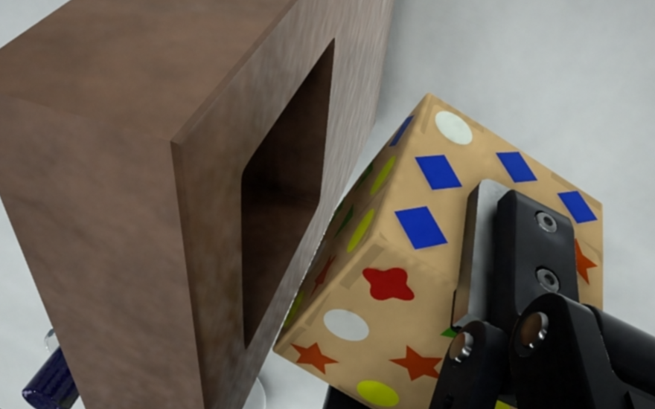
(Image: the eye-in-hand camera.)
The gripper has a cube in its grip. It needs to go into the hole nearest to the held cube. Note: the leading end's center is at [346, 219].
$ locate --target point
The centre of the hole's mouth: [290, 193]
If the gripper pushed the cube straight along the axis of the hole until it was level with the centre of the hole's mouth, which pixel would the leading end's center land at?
[287, 202]
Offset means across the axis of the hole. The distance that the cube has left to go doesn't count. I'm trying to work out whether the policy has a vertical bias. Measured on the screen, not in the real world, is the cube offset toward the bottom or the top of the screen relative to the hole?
Bottom
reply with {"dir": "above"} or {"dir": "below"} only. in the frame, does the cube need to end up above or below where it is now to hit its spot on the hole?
{"dir": "above"}
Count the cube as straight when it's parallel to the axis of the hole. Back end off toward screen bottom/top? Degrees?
Toward screen bottom, 15°
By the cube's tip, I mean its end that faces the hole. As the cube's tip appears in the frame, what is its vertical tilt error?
Tip tilted up
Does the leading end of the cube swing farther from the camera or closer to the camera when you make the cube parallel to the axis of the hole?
farther
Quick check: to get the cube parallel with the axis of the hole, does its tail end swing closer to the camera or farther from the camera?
closer
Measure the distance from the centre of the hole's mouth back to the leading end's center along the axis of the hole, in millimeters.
15.3 mm
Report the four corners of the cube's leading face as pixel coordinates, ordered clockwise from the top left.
[426, 87], [367, 236], [266, 349], [332, 208]
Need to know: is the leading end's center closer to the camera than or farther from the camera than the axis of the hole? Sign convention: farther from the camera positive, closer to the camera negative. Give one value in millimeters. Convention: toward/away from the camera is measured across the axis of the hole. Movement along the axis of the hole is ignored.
-0.5
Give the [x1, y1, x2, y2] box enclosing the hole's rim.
[238, 30, 336, 355]
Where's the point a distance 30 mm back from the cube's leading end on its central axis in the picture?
[448, 281]
